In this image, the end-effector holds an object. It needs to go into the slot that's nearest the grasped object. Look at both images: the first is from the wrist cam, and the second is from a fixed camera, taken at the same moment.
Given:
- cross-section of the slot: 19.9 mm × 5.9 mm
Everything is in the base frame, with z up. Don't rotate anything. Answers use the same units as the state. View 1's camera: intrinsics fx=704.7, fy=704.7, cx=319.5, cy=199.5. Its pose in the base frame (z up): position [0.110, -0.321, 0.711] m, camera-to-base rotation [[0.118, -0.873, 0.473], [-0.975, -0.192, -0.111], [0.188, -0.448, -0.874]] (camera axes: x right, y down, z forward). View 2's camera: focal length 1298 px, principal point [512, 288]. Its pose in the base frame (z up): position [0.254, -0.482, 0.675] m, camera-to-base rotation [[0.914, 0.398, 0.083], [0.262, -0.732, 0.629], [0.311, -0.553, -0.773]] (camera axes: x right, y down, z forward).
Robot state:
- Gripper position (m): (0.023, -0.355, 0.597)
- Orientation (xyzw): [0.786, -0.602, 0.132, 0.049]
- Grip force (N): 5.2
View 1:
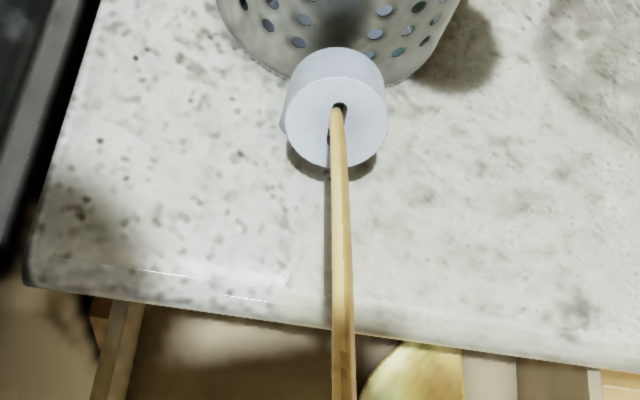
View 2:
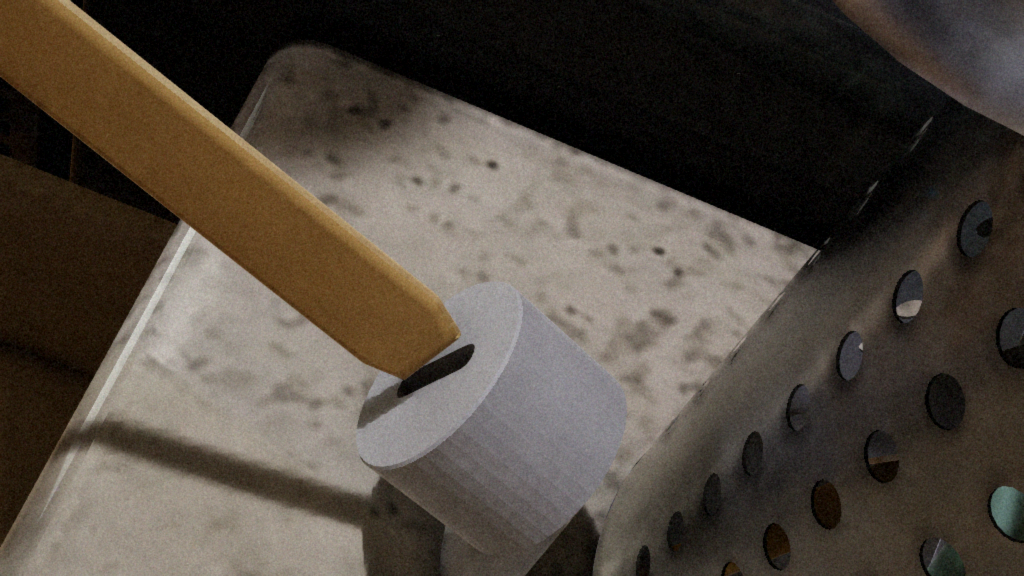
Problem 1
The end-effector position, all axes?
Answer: (0.023, -0.355, 0.597)
